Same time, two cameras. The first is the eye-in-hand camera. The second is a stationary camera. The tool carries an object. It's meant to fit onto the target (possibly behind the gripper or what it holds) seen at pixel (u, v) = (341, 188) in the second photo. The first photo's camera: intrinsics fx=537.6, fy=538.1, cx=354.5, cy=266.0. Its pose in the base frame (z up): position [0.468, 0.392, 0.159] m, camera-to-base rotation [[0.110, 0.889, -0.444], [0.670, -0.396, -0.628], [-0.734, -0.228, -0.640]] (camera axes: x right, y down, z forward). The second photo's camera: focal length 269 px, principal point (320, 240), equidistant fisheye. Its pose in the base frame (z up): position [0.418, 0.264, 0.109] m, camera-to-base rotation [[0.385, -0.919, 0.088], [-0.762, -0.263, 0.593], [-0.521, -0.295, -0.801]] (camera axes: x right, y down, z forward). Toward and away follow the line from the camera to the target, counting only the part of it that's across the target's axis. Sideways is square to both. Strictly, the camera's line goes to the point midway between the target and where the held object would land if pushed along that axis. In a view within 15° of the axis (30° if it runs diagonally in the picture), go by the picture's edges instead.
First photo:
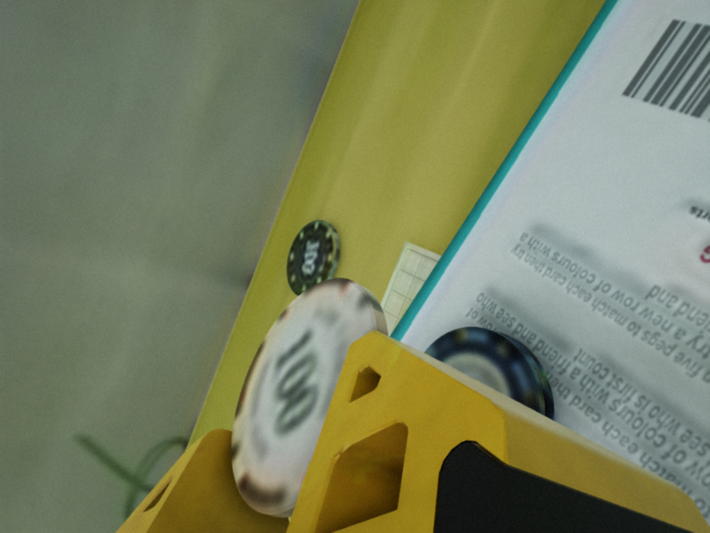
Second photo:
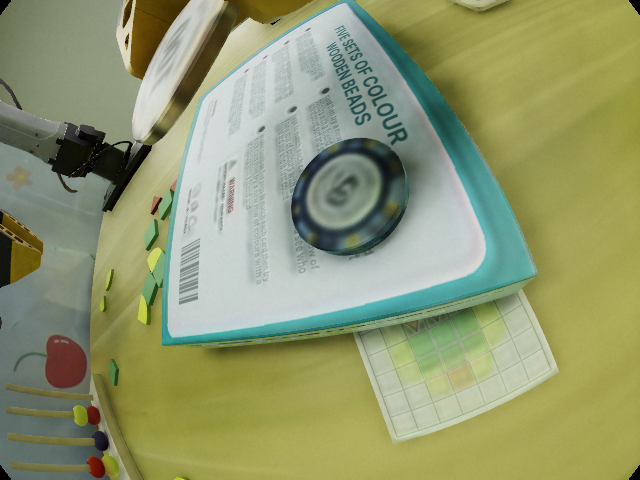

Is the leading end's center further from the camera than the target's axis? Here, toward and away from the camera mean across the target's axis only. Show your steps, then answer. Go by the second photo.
The second photo: leading end at (182, 57), target at (341, 188)
The first photo: leading end at (310, 390), target at (464, 405)
Let g be the gap along the axis, d the offset away from the second photo's camera, and s the offset downward in the second photo
s ≈ 1.2 mm
In the second photo it looks 43.7 mm out along the axis: 0.64 g + 0.77 d - 0.01 s = 43.7
In the first photo it looks 25.9 mm out along the axis: 0.59 g - 0.8 d - 0.12 s = 25.9
Solving: g = 56.9 mm, d = 9.4 mm
So: yes

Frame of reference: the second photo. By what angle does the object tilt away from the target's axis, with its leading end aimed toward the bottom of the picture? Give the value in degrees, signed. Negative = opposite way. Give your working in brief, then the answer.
Leading end at (182, 57)
10 mm back along its center line: (142, 41)
If it were straight, that would be at (148, 32)
The difference has a component of 10.6 px toward the bottom of the picture
At about 5.08 px/mm, that's 10.6 / 5.08 = 2.1 mm
Its rear end leans asin(2.1 / 10) = 12° that way, so its leading end points toward the top of the picture
So: -12
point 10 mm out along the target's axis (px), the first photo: (439, 402)
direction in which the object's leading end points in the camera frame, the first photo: [0.76, 0.43, 0.49]
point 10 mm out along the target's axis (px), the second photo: (325, 172)
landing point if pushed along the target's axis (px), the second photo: (323, 175)
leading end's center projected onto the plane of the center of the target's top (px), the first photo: (498, 410)
